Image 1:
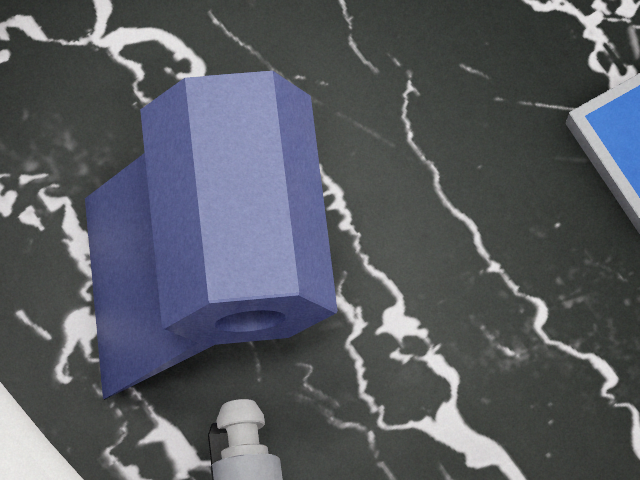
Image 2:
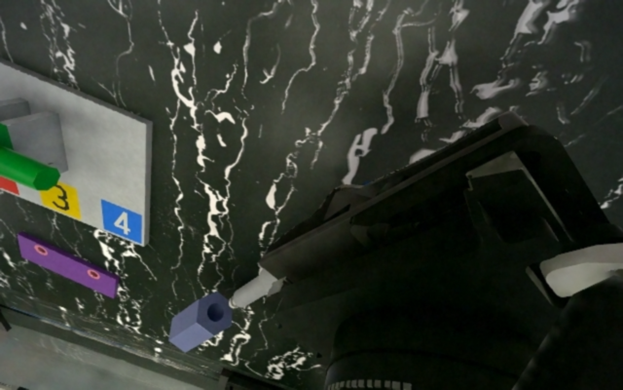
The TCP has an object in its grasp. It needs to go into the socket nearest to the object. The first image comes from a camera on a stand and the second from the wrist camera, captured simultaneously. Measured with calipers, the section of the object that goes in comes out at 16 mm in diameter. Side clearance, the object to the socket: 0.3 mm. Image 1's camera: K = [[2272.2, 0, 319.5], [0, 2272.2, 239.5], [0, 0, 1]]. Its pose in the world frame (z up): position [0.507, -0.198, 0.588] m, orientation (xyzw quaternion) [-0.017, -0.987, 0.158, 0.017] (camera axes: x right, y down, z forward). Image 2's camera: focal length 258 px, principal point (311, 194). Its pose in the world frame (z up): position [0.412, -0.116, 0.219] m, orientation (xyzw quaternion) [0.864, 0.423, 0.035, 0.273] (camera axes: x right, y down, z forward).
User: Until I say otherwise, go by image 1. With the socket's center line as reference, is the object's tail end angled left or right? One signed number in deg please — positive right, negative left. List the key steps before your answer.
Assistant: Leading end at (238, 403)
10 mm back along its center line: (243, 445)
If it were straight, that would be at (243, 445)
The difference has a component of 0.3 px right
At about 4.36 px/mm, that's 0.3 / 4.36 = 0.1 mm
Its tail end leans asin(0.1 / 10) = 1° that way, so its leading end points left
=> 1
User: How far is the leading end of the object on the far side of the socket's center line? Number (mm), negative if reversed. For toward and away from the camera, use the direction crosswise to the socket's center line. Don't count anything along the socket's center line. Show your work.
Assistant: Image 1: leading end at (238, 403), socket at (250, 321)
Image 2: leading end at (232, 303), socket at (215, 312)
Let g be the gap along the axis, d the offset away from image 1's camera, and s the offset to the right in image 1
s ≈ -4.8 mm
In image 1 it looks 18.6 mm out along the axis: 0.96 g + 0.28 d = 18.6
In image 2 it looks 15.4 mm out along the axis: 0.55 g + 0.73 d - 0.42 s = 15.4
Solving: g = 18.0 mm, d = 4.8 mm
=> 4.8
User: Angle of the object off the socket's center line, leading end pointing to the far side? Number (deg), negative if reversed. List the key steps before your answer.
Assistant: Leading end at (238, 403)
10 mm back along its center line: (243, 445)
If it were straight, that would be at (243, 445)
The difference has a component of 0.2 px to the near side
At about 0.98 px/mm, that's 0.2 / 0.98 = 0.2 mm
Its tail end leans asin(0.2 / 10) = 1° that way, so its leading end points to the far side
=> 1
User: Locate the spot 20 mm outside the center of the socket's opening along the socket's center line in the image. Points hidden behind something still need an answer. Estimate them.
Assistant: (259, 404)
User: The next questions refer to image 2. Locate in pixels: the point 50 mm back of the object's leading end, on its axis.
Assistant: (265, 283)
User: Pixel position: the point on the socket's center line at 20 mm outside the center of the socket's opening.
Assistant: (227, 304)
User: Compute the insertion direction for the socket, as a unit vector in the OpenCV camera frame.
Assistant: [-0.70, 0.55, 0.46]
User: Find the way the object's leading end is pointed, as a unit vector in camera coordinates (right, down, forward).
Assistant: [-0.69, 0.54, 0.48]
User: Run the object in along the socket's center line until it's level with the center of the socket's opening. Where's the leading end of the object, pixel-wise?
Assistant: (222, 310)
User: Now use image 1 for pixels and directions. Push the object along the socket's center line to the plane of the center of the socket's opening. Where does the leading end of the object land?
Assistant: (230, 329)
